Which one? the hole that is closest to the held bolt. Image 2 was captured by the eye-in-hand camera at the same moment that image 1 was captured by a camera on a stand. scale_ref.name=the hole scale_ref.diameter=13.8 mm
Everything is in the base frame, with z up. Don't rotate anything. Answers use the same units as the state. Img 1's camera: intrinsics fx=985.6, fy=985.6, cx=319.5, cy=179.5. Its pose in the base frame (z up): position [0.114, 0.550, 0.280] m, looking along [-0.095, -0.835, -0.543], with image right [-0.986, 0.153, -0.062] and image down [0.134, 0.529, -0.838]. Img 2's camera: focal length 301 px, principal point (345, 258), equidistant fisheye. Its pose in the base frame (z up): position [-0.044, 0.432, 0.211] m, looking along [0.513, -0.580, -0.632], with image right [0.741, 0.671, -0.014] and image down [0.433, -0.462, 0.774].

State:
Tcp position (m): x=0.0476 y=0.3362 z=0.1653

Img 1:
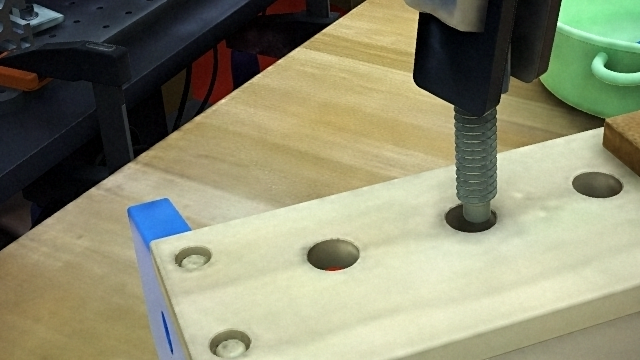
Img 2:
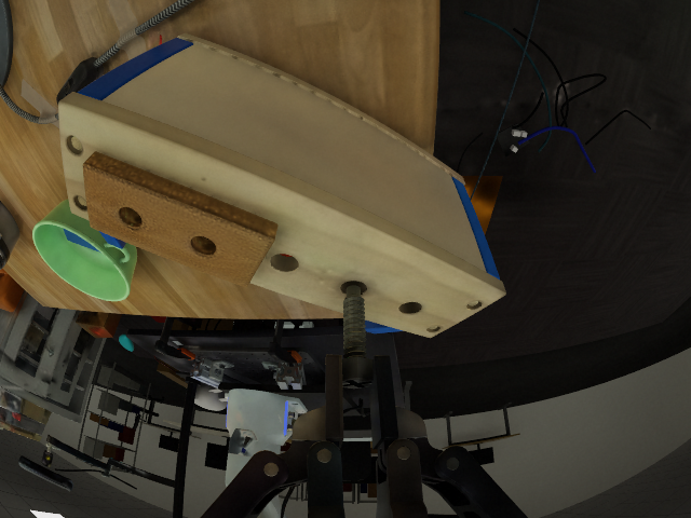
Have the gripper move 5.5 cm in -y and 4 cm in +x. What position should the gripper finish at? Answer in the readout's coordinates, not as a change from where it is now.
x=0.0876 y=0.2812 z=0.1653
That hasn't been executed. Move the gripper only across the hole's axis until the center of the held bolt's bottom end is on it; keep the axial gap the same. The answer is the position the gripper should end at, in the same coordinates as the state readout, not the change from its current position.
x=0.0490 y=0.3349 z=0.1653
